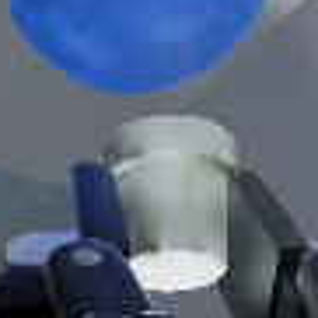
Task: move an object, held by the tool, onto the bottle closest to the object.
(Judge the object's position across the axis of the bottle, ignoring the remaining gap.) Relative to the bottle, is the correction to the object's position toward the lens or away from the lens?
Toward the lens
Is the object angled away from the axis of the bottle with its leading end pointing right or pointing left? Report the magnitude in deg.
right, 1°
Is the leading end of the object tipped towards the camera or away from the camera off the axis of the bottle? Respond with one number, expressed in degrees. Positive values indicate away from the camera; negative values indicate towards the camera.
-1
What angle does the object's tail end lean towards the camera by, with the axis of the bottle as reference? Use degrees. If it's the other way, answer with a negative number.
-1
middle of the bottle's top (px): [153, 73]
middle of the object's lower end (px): [167, 149]
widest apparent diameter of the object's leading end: 134 px
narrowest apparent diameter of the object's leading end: 66 px
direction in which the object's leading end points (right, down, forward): [0.07, -0.89, 0.45]
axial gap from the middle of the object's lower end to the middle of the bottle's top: 14.8 mm
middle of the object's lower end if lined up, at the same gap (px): [158, 139]
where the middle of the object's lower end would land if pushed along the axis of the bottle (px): [162, 83]
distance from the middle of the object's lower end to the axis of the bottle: 4.2 mm
